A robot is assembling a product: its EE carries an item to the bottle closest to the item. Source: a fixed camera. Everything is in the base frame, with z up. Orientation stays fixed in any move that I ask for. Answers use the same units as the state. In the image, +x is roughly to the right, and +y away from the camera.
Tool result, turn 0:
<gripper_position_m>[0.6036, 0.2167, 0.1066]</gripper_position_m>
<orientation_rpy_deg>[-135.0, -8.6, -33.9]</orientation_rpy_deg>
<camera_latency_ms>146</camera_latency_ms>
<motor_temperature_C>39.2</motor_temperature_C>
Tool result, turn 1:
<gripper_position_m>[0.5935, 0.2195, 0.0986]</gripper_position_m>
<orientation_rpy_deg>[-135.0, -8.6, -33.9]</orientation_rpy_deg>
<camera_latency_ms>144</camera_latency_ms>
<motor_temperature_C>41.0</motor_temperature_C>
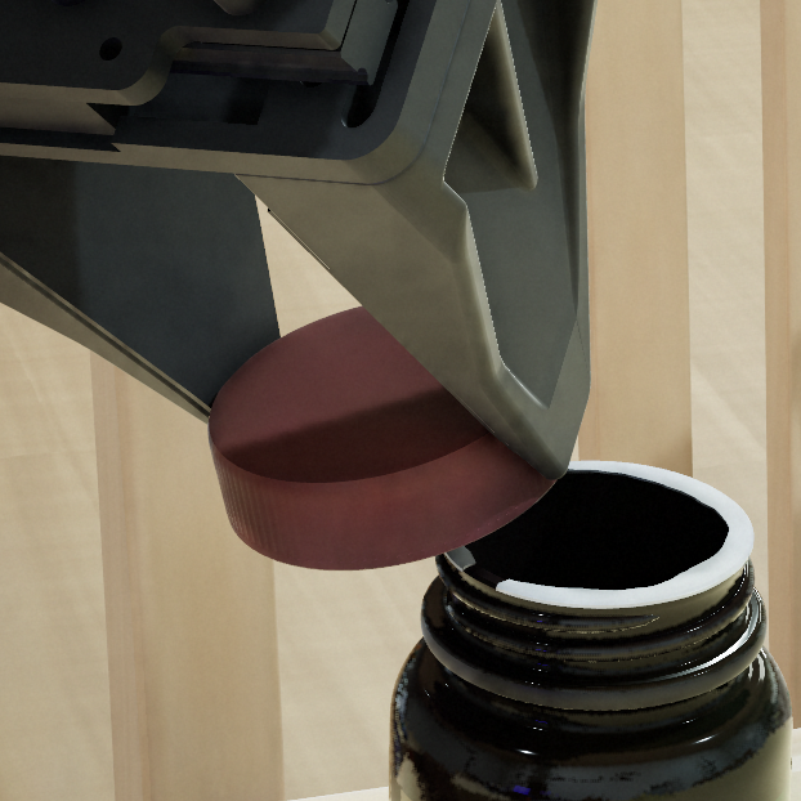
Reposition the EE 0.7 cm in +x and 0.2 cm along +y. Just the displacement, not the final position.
[0.0070, 0.0020, 0.0000]
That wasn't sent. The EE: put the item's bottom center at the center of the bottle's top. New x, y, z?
[0.6157, 0.2142, 0.0934]
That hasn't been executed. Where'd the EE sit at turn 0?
[0.6036, 0.2167, 0.1066]
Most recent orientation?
[-135.0, -8.6, -33.9]
